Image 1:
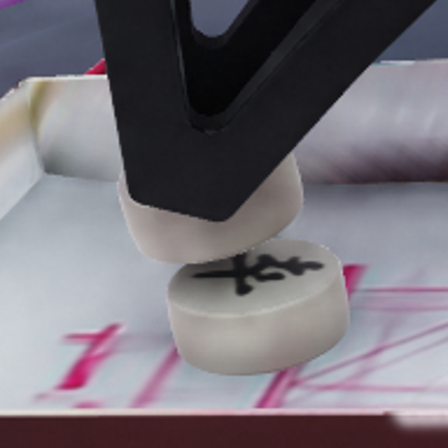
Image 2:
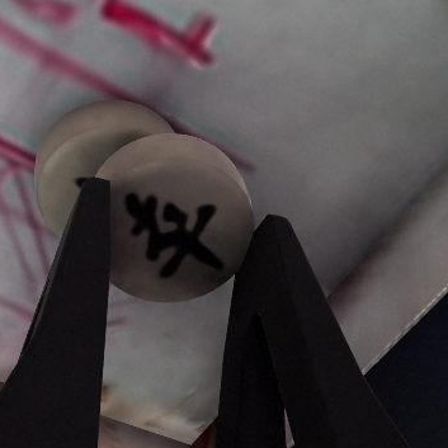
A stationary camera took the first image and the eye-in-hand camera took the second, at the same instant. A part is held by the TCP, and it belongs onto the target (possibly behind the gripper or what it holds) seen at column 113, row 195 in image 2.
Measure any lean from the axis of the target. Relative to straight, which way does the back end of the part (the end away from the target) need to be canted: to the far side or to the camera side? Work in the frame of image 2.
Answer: Far side

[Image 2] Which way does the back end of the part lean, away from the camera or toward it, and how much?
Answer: Toward the camera, 7 degrees.

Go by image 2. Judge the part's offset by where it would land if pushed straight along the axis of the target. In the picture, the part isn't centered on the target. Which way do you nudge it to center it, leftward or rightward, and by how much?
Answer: Leftward, 8 mm
